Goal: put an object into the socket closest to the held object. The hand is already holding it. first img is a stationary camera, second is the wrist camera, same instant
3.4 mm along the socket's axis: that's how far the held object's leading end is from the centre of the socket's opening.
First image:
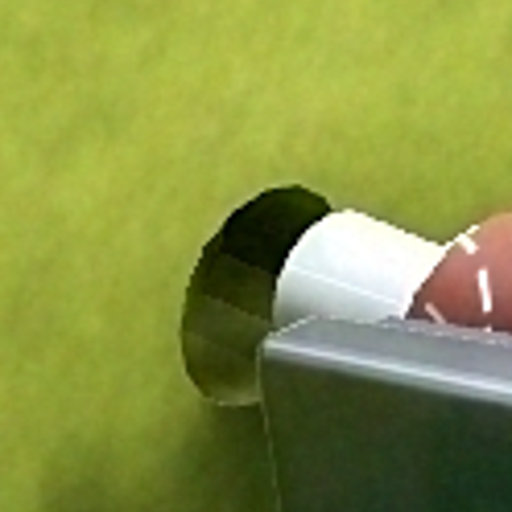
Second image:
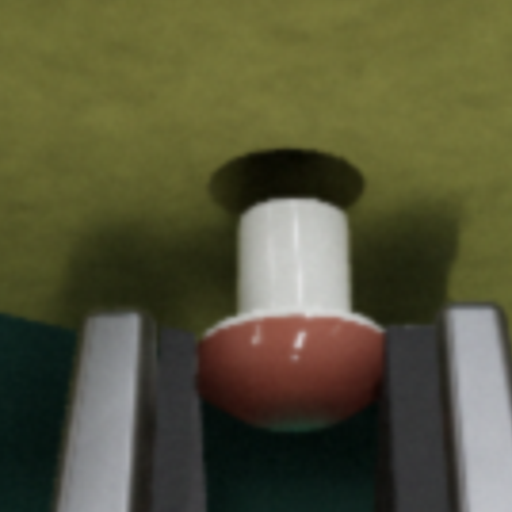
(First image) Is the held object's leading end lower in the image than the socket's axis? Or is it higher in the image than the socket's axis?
Higher
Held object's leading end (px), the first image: (329, 287)
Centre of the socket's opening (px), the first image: (263, 296)
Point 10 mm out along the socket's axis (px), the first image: (437, 371)
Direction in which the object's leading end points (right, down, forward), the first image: [-0.63, -0.33, 0.70]
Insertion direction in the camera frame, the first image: [-0.63, -0.34, 0.70]
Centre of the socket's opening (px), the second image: (286, 186)
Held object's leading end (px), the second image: (293, 224)
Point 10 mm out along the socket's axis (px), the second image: (287, 331)
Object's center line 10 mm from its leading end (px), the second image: (294, 374)
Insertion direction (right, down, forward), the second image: [-0.06, -0.83, 0.56]
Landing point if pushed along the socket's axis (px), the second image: (293, 175)
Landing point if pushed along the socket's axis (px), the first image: (271, 262)

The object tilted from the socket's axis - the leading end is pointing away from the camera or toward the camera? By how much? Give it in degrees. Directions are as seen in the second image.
0 degrees

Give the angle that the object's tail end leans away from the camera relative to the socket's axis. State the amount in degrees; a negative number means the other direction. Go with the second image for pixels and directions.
0
